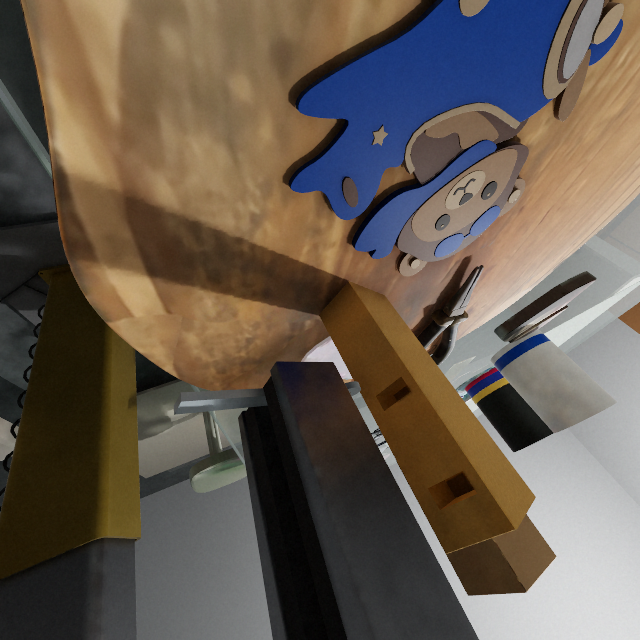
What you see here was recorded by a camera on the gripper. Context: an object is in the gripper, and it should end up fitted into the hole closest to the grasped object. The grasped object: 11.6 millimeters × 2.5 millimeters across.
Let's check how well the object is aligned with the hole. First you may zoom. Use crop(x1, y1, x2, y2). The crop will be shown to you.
crop(300, 340, 420, 460)
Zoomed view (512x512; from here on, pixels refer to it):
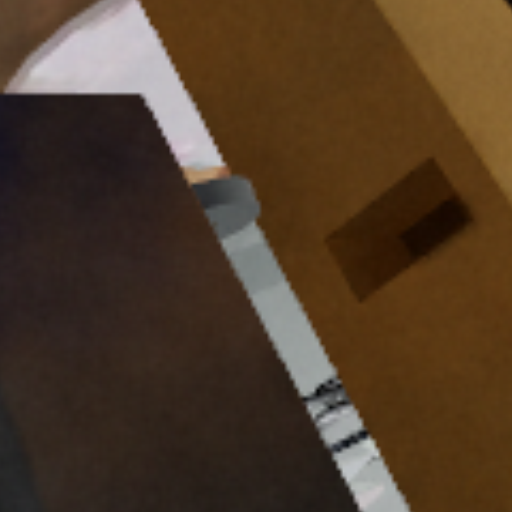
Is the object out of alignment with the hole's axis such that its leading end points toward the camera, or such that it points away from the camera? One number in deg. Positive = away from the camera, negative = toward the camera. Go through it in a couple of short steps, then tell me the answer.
If it were straight, the object would be seen about 37° from end-on
It's seen about 45° from end-on
Its back end leans 45 - 37 = 8° away from the camera, so its leading end points toward the camera
Answer: -8
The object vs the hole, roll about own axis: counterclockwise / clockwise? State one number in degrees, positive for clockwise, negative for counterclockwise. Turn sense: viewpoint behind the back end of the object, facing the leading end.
6
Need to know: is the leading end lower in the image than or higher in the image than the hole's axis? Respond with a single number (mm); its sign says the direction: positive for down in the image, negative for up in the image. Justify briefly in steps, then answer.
Leading end at (241, 214), hole at (395, 230)
Gap along the axis ≈ 26.5 mm
Pushed straight in, it lands at (388, 209)
Its miss has a component of 20.5 px up in the image
Scale that way ≈ 9.43 px/mm
Offset = 20.5 / 9.43 = 2.2 mm
Answer: -2.2
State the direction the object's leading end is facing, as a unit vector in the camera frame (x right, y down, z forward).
[0.79, 0.10, 0.60]
